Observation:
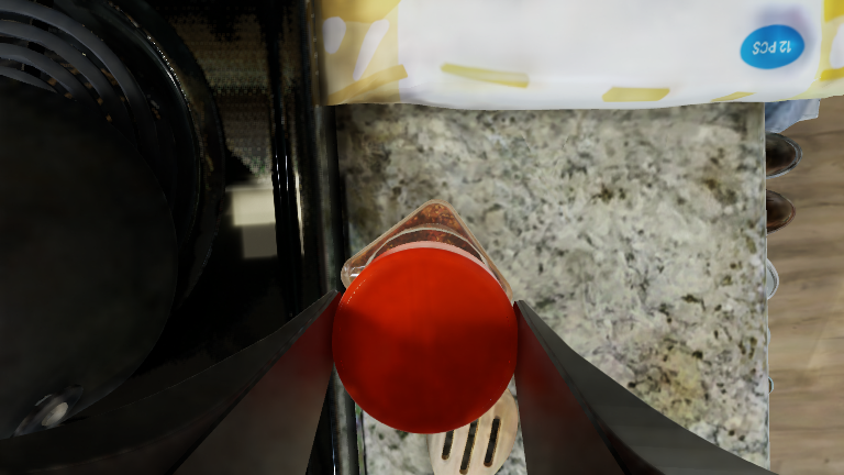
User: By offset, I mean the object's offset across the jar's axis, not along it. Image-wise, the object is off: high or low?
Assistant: Low
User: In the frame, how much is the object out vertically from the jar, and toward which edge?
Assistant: 6.7 mm, toward the bottom edge
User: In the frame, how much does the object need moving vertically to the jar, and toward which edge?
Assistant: 6.7 mm, toward the top edge
